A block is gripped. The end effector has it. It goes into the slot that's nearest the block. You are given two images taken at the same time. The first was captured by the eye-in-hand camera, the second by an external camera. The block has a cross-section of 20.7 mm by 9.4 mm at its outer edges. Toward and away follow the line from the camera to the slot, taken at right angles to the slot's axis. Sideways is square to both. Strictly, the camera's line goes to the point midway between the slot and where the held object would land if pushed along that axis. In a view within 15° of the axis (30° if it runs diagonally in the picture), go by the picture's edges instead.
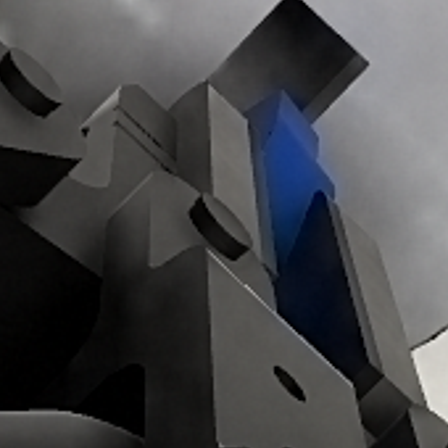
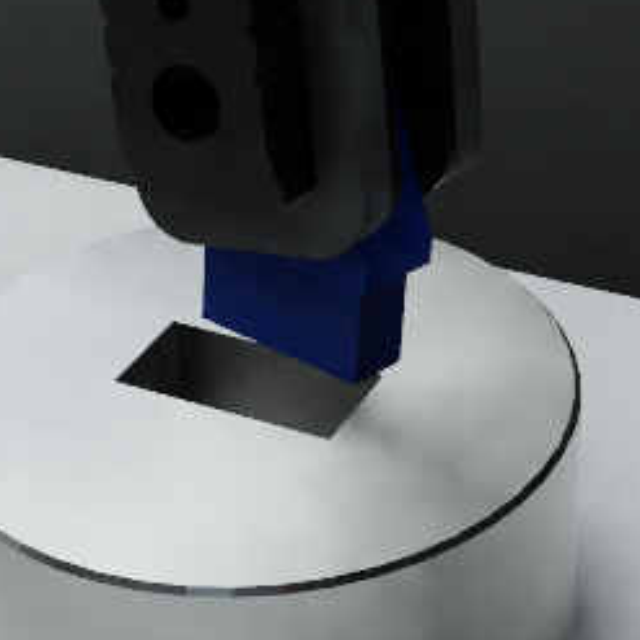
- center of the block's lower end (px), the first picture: [228, 158]
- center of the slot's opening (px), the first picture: [259, 101]
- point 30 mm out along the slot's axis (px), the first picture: [206, 209]
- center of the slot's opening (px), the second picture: [248, 378]
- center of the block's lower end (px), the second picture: [299, 338]
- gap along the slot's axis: 5 mm
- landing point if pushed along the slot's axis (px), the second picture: [301, 383]
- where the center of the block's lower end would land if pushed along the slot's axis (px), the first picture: [236, 142]

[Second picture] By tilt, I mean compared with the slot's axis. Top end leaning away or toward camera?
away

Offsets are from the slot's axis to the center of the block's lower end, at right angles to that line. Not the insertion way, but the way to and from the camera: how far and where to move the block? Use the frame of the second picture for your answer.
1 mm farther from the camera

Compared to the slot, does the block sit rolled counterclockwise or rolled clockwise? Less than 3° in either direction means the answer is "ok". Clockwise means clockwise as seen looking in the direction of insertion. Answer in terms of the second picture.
clockwise

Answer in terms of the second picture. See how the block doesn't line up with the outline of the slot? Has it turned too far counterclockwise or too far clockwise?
clockwise

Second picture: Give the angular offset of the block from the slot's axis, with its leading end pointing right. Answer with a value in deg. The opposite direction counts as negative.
-5

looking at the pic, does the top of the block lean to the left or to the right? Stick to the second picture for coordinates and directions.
right
